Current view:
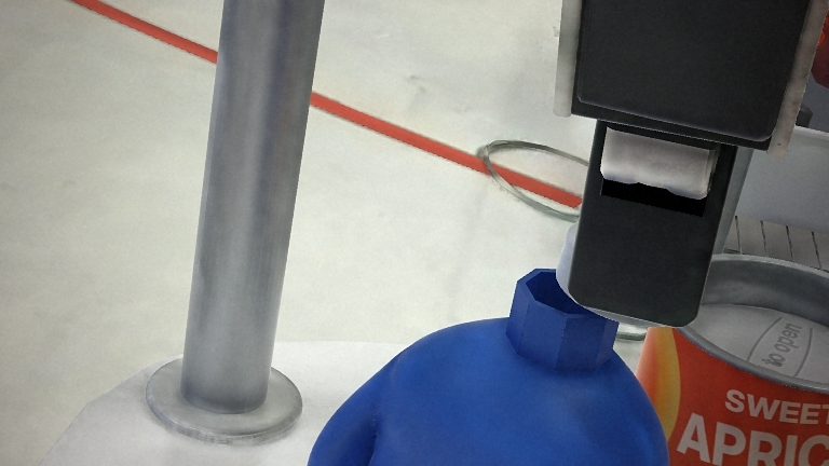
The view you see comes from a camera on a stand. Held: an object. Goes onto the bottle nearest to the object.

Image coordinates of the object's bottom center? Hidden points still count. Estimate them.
[621, 291]
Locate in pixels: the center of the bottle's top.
[570, 292]
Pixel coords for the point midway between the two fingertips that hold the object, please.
[642, 272]
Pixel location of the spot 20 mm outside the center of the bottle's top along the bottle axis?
[595, 193]
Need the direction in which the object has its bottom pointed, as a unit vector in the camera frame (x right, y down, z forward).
[-0.21, 0.87, 0.44]
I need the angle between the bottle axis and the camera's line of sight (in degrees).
64.1
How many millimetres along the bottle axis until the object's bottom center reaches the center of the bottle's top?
4 mm
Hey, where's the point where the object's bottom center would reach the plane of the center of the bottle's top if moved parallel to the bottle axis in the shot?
[617, 309]
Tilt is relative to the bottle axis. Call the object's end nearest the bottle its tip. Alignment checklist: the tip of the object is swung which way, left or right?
left
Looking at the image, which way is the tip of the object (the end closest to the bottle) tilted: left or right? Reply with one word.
left
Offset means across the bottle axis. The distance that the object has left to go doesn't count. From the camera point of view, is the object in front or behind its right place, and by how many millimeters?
In front, 2 mm
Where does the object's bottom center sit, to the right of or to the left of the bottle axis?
Right
